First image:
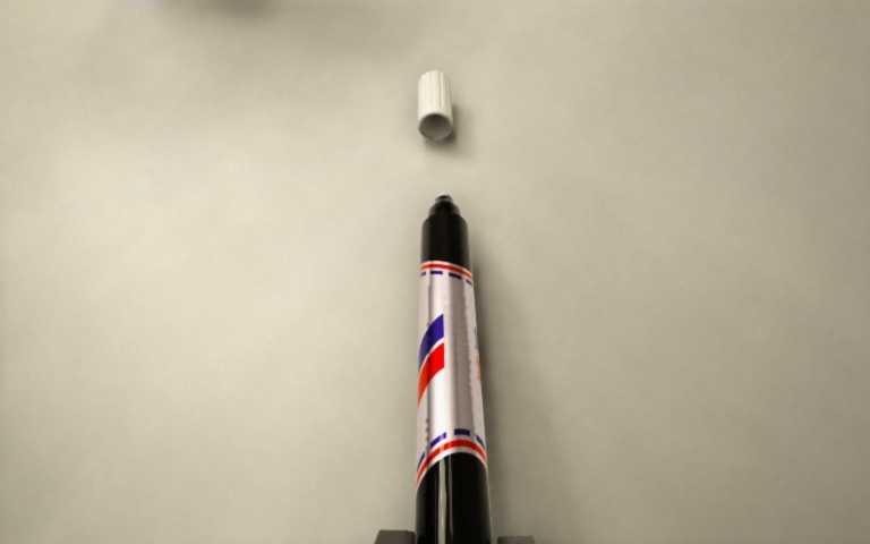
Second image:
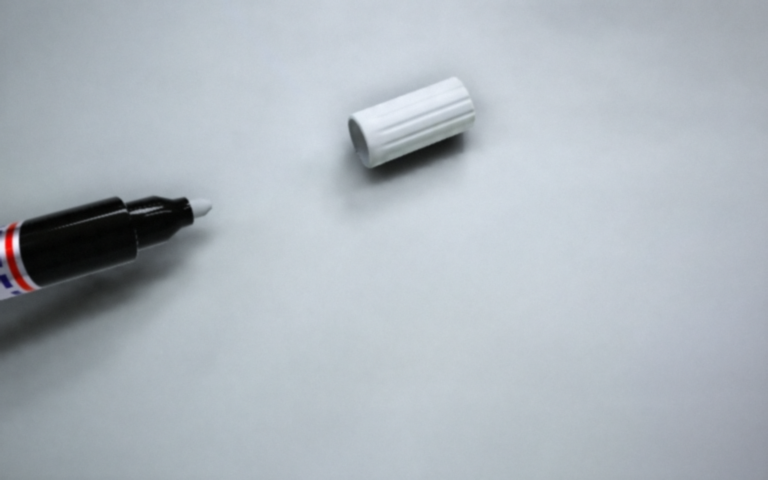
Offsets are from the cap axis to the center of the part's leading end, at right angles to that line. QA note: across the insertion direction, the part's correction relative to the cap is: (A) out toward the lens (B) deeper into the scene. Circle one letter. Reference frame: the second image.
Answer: B

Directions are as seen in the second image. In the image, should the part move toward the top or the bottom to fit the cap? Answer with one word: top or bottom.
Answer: top

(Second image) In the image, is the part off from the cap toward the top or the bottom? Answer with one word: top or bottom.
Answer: bottom

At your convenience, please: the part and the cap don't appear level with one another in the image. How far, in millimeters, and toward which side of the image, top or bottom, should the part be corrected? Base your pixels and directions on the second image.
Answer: Toward the top, 1 mm

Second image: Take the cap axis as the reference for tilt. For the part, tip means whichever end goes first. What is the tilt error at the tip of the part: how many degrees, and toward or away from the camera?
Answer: 10° away from the camera

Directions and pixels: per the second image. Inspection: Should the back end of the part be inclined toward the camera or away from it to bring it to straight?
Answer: The back end should be inclined 10° away from the camera.

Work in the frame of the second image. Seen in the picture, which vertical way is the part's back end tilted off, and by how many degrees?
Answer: Up, 5°

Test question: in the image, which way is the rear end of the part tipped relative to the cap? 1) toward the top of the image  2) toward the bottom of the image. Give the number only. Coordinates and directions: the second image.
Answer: 1

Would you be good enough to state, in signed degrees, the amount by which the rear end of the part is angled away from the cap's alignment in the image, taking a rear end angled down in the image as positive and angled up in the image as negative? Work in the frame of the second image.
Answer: -5°
